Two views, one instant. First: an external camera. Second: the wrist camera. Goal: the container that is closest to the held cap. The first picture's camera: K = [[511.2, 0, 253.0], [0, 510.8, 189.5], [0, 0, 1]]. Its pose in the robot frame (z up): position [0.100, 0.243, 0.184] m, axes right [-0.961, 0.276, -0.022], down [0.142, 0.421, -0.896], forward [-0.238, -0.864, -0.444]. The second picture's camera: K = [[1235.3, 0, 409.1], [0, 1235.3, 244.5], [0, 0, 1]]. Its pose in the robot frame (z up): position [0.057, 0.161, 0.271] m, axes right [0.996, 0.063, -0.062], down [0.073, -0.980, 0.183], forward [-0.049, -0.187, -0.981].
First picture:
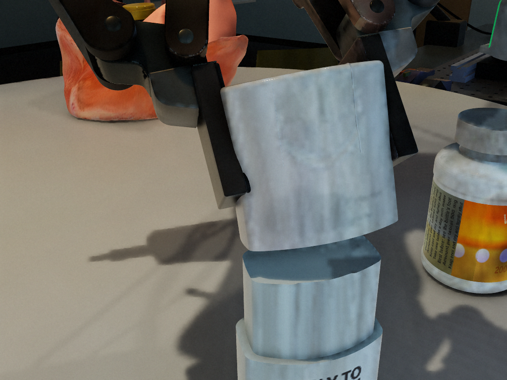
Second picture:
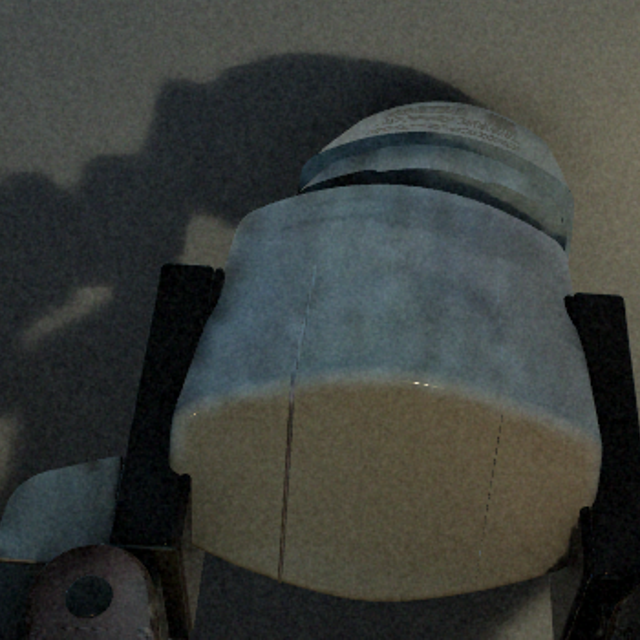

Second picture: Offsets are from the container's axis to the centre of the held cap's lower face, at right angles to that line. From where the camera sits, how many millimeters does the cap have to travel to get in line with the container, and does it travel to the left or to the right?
3.2 mm, to the right
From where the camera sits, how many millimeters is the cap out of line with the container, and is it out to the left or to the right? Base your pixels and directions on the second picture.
3.2 mm, to the left
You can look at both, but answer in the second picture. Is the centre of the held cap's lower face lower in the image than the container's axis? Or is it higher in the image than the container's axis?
Lower
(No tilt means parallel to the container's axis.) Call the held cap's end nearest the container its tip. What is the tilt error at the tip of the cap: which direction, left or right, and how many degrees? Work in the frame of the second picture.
Left, 3°
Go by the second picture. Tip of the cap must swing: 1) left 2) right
2
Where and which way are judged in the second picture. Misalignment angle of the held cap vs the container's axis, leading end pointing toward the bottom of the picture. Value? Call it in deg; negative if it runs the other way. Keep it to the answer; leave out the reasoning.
-16
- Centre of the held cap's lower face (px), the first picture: [317, 229]
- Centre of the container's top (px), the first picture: [311, 255]
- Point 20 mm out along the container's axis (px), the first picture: [313, 194]
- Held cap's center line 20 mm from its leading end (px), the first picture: [308, 162]
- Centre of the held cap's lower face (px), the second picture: [398, 285]
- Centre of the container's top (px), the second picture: [423, 258]
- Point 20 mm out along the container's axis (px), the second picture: [415, 289]
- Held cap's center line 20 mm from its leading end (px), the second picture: [395, 365]
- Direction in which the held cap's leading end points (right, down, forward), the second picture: [0.01, -0.45, 0.89]
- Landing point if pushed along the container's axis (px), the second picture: [401, 275]
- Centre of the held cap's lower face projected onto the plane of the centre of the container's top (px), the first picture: [317, 248]
